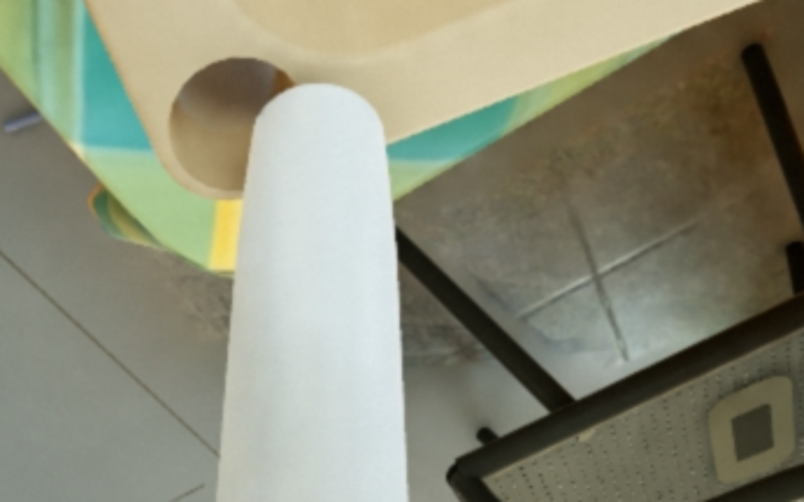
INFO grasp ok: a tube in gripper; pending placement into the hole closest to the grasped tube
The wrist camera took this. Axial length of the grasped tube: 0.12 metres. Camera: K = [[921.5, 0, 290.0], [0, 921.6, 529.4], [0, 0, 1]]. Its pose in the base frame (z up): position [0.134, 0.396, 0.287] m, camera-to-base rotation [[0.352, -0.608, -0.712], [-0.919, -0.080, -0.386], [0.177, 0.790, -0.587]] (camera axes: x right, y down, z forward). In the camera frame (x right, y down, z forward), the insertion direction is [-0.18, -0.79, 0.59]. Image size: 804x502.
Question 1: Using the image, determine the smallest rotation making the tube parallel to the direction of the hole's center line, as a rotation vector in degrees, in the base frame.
[8, 12, 0]
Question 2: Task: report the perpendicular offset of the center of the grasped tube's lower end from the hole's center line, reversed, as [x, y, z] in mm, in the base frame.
[-3.0, 8.2, 0.0]
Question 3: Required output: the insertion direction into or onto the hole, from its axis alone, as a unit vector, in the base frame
[0.00, 0.00, -1.00]
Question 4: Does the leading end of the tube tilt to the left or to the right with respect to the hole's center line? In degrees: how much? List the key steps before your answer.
Leading end at (318, 139)
30 mm back along its center line: (314, 344)
If it were straight, that would be at (378, 308)
The difference has a component of 72.0 px to the left
At about 10.28 px/mm, that's 72.0 / 10.28 = 7.0 mm
Its back end leans asin(7.0 / 30) = 13° that way, so its leading end points to the right
Answer: 13° right
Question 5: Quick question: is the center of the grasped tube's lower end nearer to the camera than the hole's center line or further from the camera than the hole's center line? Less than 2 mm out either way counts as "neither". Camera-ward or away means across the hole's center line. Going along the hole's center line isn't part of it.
further
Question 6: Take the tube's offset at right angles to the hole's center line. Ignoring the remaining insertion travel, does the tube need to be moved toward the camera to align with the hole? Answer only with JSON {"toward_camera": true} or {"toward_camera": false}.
{"toward_camera": true}
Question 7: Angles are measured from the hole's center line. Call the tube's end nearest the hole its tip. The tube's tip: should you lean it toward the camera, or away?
away
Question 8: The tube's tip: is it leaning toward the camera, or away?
toward
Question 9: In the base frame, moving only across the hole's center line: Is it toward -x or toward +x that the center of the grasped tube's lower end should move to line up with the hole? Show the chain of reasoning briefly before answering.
Move to the right ≈ -8.4 mm, along [0.60, -0.80, 0.00]
Move further from the camera ≈ -2.5 mm, along [-0.80, -0.60, 0.00]
x: -8.4 × 0.6 + -2.5 × -0.8 = -3.0 mm
Answer: -x
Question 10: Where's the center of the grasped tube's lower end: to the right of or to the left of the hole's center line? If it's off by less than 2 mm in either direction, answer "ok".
right
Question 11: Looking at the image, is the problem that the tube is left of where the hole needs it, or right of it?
It's right of it.
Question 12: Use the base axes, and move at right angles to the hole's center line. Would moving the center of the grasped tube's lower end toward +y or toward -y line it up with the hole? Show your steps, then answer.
Move to the right ≈ -8.4 mm, along [0.60, -0.80, 0.00]
Move further from the camera ≈ -2.5 mm, along [-0.80, -0.60, 0.00]
y: -8.4 × -0.8 + -2.5 × -0.6 = 8.2 mm
Answer: +y
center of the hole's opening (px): (237, 127)
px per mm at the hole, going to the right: 8.6
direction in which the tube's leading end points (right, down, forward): [0.03, -0.88, 0.47]
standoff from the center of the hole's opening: 4.1 mm
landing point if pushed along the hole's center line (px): (311, 121)
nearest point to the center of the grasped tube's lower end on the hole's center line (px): (243, 146)
